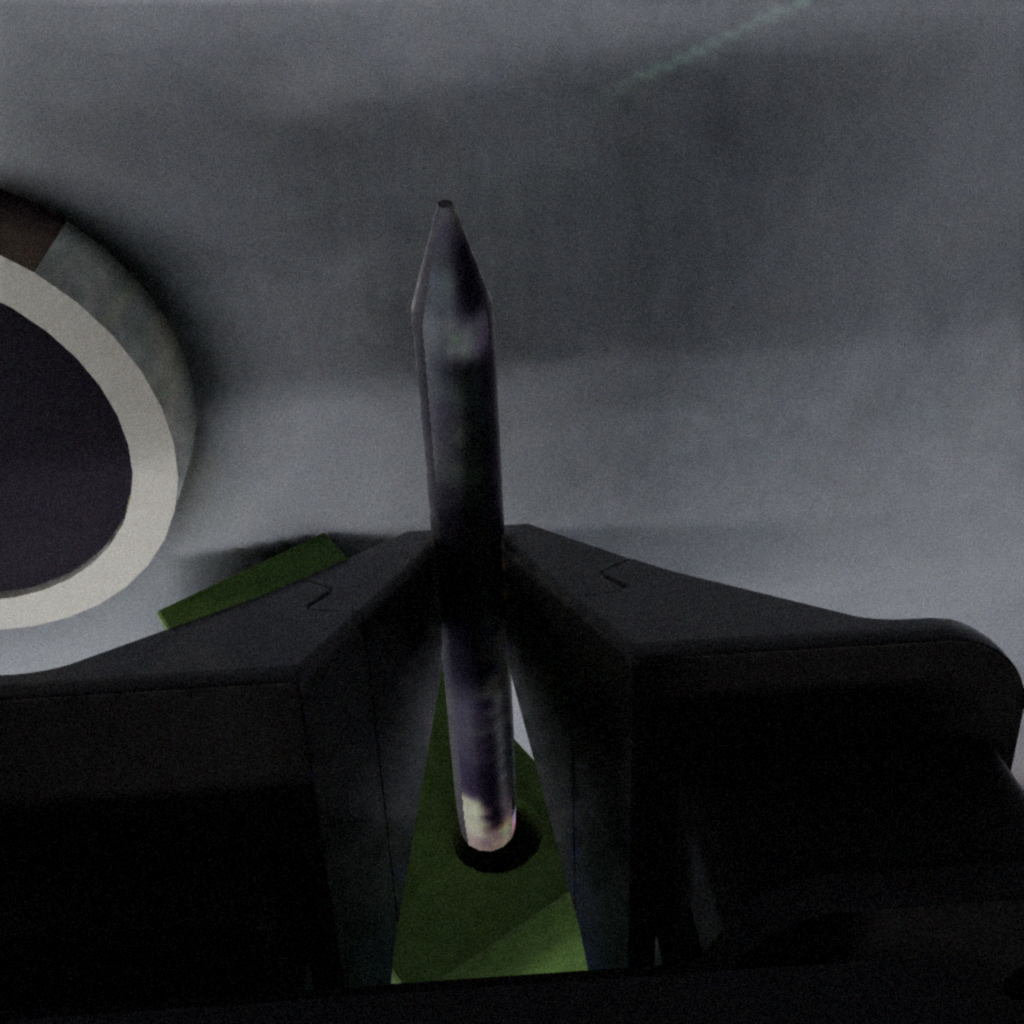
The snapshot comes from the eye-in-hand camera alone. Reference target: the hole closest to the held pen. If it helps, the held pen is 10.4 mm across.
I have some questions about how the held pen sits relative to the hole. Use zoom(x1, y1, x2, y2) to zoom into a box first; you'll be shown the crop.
zoom(330, 630, 590, 890)
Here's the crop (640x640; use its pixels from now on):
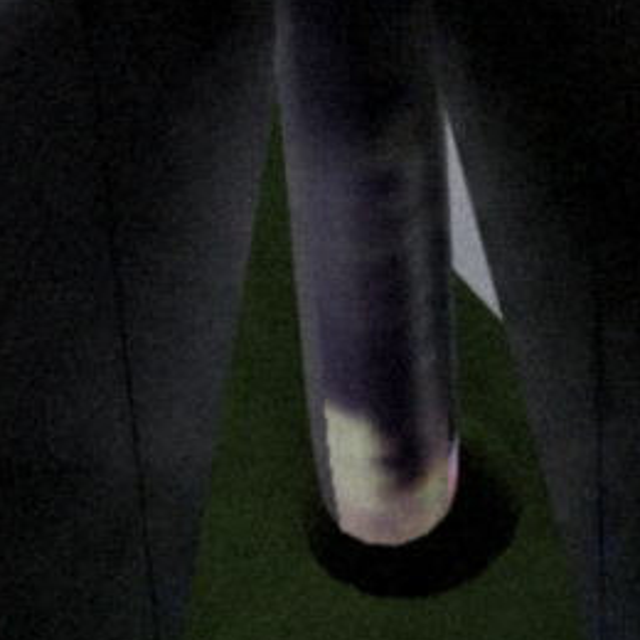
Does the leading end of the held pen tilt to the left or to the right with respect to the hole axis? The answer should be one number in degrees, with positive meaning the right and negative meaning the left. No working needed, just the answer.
-3
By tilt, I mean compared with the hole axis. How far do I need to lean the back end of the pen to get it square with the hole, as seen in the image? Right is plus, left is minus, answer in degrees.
-3°
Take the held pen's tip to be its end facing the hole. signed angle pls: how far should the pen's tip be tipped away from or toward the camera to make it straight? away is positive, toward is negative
-7°
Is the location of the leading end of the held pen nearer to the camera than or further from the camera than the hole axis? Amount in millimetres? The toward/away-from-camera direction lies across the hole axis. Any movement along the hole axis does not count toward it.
Further, 1 mm
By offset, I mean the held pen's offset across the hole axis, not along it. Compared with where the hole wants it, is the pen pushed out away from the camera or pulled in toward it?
Pushed out
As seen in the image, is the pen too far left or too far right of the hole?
Too far left
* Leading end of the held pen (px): (388, 491)
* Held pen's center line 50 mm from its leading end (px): (359, 56)
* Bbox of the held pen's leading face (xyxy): [321, 432, 456, 553]
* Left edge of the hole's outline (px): (298, 521)
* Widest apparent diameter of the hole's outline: 229 px
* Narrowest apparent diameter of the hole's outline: 187 px
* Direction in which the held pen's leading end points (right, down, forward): [0.02, 0.71, 0.71]
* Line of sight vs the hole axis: 36°
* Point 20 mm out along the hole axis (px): (380, 318)
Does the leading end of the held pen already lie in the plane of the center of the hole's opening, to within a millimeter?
Yes
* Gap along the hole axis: 1 mm
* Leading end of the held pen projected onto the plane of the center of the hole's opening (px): (389, 496)
